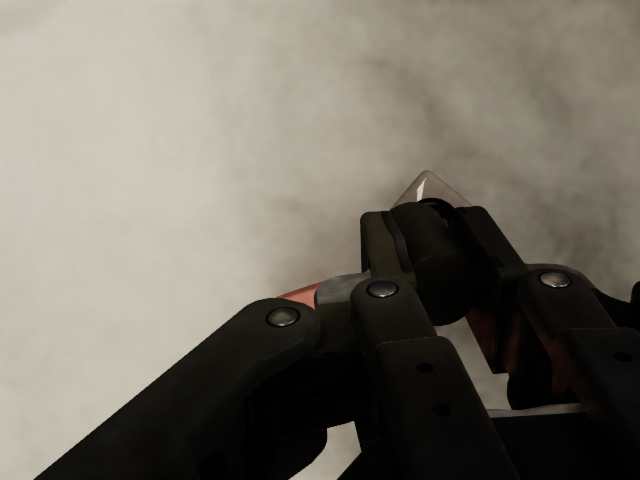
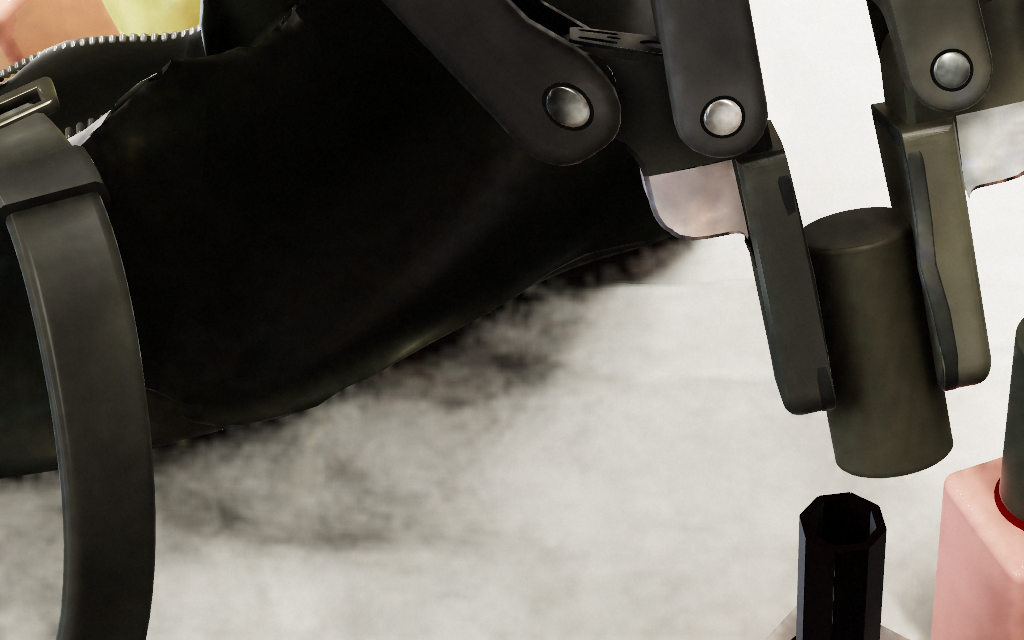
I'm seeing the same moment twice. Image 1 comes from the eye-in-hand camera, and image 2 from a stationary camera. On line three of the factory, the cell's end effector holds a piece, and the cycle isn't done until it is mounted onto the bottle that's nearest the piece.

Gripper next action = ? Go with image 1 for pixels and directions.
Swing the piece's back end 8.9° to the left and 19.8° toward the top of the picture, pivoting on its leading end. Move the piece 7 mm to the right and 2 mm toward the top of the picture. Then slide it straight on.
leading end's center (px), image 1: (410, 233)
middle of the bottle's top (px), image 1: (437, 226)
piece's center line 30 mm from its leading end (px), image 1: (435, 281)
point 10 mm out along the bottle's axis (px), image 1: (439, 226)
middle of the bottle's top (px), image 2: (842, 522)
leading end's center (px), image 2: (894, 452)
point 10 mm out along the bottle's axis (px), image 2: (844, 472)
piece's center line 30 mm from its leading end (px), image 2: (859, 258)
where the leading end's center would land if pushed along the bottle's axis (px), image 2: (890, 510)
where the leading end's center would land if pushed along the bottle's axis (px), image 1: (410, 233)

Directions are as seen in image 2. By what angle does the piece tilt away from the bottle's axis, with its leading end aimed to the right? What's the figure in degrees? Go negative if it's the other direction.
12.2
